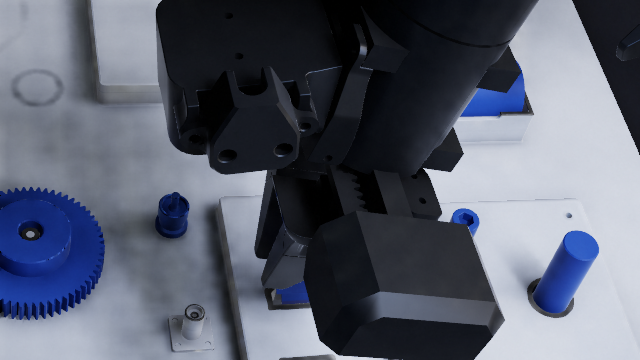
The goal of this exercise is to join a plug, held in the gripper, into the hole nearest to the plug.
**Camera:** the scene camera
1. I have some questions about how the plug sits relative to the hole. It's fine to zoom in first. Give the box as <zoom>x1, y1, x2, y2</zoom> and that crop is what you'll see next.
<zoom>240, 240, 340, 340</zoom>
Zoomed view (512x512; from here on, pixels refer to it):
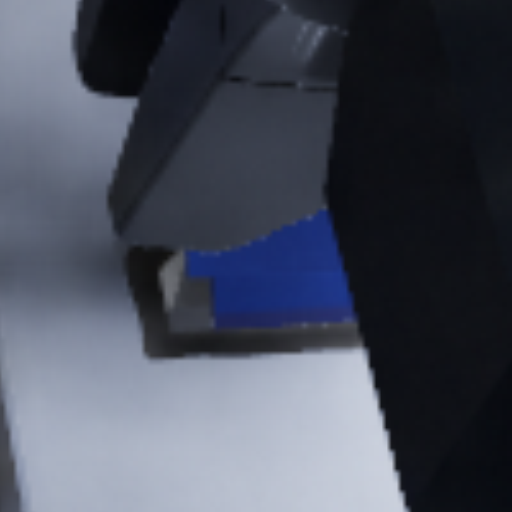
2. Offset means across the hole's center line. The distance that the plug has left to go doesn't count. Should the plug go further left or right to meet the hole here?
left
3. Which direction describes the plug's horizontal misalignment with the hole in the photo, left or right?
Right
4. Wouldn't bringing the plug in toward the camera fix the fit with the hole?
No
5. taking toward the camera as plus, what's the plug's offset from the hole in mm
+1.7 mm
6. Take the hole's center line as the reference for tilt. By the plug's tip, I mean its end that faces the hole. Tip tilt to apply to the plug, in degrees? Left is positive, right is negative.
+10°
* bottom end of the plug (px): (309, 284)
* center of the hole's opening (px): (268, 276)
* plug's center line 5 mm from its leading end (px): (309, 249)
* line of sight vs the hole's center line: 36°
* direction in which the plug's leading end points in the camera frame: [-0.01, 0.65, 0.76]
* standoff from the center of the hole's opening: 2.9 mm
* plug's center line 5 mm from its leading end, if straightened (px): (319, 250)
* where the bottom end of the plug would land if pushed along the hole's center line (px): (303, 304)
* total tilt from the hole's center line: 10°
